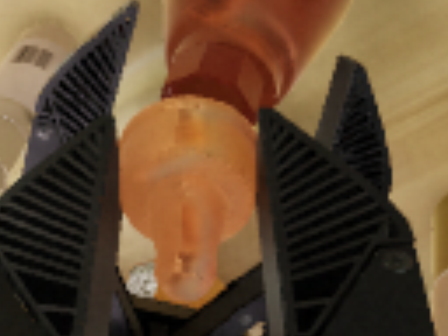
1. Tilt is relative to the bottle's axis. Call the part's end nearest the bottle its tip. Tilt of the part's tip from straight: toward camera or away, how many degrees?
Away, 4°

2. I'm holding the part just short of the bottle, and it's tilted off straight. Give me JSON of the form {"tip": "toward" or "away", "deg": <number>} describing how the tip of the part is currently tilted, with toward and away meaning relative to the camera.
{"tip": "away", "deg": 4}

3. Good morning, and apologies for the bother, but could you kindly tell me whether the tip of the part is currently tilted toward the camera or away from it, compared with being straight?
Away

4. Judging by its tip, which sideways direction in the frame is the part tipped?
Left

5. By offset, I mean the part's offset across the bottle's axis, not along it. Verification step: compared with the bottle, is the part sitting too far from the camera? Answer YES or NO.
NO
